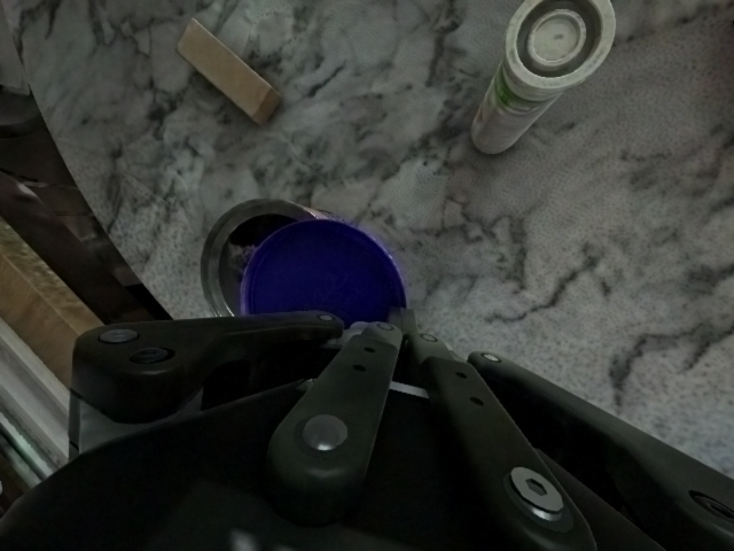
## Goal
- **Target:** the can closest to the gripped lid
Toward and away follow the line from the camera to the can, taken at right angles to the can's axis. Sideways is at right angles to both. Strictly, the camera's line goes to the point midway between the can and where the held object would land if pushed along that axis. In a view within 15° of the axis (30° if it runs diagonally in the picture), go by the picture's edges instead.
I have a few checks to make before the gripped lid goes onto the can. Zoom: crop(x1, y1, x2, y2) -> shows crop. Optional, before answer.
crop(110, 60, 520, 470)
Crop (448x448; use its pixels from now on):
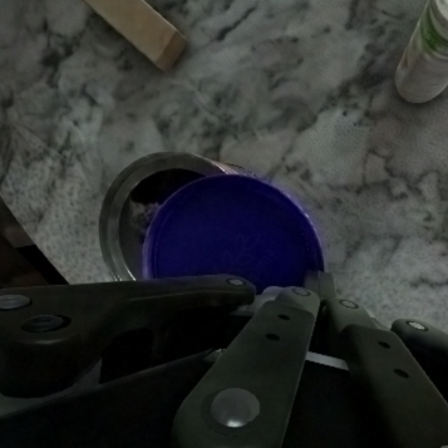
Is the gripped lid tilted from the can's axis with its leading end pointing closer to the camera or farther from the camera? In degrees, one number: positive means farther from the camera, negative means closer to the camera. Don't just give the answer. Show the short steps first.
If it were straight, the gripped lid would be seen about 24° from end-on
It's seen about 24° from end-on
Its rear end leans 24 - 24 = 0°
=> 0
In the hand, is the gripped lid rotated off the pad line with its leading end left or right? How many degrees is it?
5° right
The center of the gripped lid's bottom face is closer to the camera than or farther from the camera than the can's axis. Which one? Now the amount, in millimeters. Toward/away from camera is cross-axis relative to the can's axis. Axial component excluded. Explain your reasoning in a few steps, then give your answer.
Leading end at (234,267), can at (173,239)
Gap along the axis ≈ 1.7 mm
Pushed straight on, it lands at (235,266)
Its miss has a component of 44.7 px closer to the camera
Scale that way ≈ 1.88 px/mm
Offset = 44.7 / 1.88 = 23.8 mm
=> 23.8 mm closer
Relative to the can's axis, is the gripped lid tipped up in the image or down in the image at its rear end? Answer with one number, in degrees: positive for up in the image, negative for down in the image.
2
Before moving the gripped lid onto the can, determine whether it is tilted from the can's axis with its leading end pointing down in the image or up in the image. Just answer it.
Down
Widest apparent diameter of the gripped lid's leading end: 179 px
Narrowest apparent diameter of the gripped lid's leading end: 167 px
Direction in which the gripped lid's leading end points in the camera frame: [0.20, -0.11, 0.97]
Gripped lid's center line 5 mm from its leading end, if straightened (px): (230,270)
